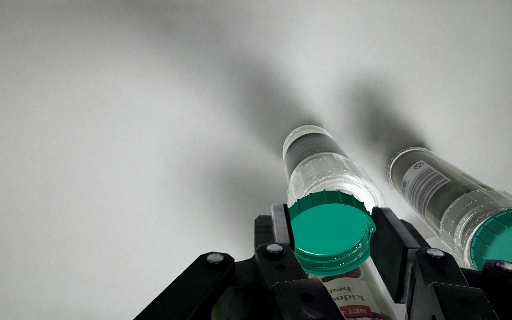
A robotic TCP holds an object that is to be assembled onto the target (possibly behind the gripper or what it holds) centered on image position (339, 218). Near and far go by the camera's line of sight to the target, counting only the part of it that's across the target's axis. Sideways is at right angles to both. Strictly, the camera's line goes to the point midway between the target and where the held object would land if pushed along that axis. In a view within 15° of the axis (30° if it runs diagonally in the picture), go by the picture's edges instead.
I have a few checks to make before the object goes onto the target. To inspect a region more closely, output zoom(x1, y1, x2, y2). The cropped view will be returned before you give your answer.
zoom(200, 110, 390, 300)
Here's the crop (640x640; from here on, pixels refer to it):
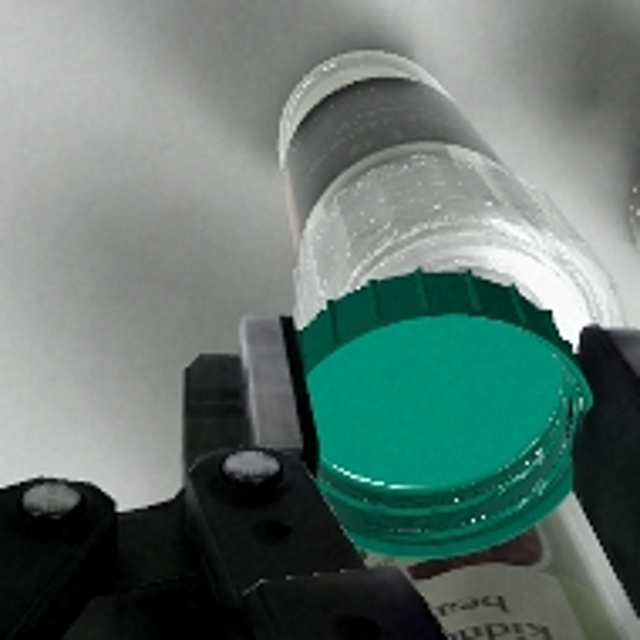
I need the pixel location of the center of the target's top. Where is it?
[469, 363]
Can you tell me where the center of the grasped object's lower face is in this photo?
[422, 383]
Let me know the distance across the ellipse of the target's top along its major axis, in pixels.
264
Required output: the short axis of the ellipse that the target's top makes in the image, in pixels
237
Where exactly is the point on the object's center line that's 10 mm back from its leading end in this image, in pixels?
[432, 435]
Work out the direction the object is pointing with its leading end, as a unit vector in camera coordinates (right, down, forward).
[0.02, -0.52, 0.86]
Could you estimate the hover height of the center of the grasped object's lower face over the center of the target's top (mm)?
13
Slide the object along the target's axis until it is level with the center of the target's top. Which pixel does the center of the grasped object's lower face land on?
[408, 343]
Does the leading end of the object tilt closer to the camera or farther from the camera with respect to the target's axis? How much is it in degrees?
14° closer
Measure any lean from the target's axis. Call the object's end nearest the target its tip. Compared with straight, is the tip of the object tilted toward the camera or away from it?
The tip is tilted 14° toward the camera.
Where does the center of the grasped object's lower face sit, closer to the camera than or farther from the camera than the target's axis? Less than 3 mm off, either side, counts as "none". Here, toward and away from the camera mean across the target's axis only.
Closer
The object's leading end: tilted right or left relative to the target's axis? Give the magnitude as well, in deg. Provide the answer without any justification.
6° right
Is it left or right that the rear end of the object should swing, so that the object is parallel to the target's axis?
Right
